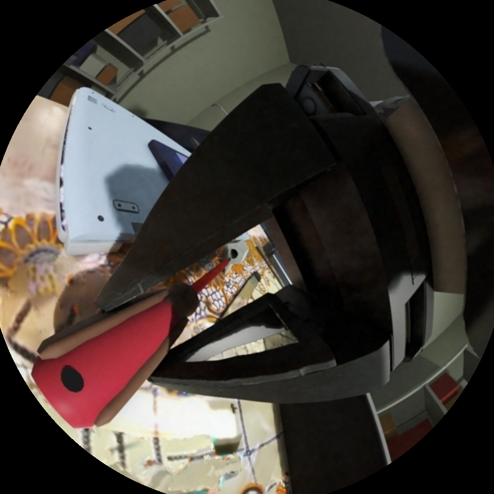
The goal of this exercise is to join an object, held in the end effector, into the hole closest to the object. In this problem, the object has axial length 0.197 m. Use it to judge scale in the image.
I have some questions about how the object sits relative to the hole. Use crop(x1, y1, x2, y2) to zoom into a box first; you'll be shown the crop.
crop(180, 220, 280, 320)
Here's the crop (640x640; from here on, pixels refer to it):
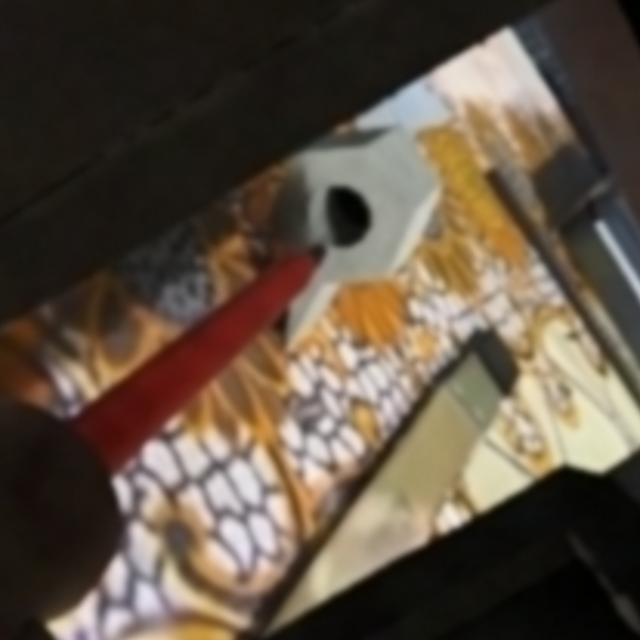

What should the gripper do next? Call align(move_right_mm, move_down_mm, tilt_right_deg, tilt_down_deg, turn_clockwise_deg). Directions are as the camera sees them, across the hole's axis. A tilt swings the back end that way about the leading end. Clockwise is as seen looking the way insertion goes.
align(2.6, -5.6, -1, 3, 0)
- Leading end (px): (323, 248)
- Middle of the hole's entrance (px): (340, 216)
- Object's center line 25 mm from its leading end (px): (282, 279)
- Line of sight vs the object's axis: 19°
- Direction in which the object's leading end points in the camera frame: [0.17, -0.13, 0.98]
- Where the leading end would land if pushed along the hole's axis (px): (326, 246)
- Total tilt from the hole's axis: 3°
